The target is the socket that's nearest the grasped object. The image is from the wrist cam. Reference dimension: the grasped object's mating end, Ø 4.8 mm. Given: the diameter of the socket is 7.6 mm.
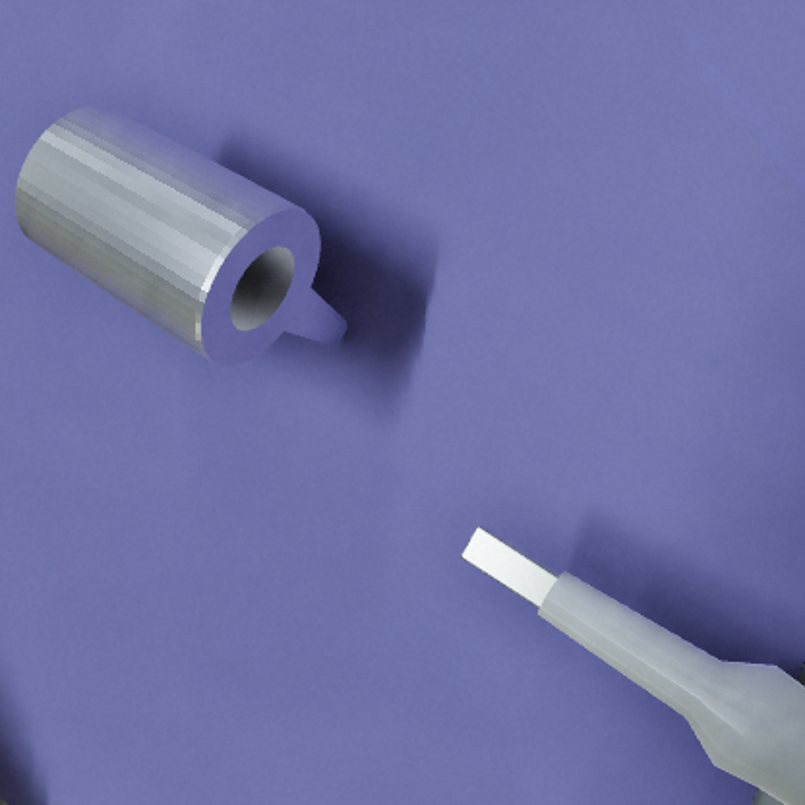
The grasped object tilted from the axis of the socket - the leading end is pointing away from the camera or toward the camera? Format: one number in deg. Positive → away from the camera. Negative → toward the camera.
1
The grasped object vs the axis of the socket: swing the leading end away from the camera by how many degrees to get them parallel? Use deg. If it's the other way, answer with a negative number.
-1
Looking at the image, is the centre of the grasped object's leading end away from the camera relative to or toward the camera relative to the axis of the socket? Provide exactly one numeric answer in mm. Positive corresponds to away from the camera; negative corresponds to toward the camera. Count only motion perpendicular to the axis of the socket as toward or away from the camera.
5.8
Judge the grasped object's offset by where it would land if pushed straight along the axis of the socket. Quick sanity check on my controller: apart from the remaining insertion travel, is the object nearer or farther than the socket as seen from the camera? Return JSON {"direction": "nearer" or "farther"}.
{"direction": "farther"}
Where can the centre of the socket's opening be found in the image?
(263, 289)
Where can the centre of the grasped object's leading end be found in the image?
(470, 540)
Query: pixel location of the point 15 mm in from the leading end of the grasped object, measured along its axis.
(628, 642)
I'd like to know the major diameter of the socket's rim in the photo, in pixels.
94 px
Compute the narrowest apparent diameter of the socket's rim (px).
48 px
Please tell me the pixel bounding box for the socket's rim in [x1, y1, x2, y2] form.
[230, 246, 294, 330]
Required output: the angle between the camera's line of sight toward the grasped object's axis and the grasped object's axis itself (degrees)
76 deg
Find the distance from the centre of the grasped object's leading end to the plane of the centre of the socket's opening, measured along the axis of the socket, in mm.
25.2 mm
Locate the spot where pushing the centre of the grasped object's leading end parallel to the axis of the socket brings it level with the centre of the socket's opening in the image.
(239, 390)
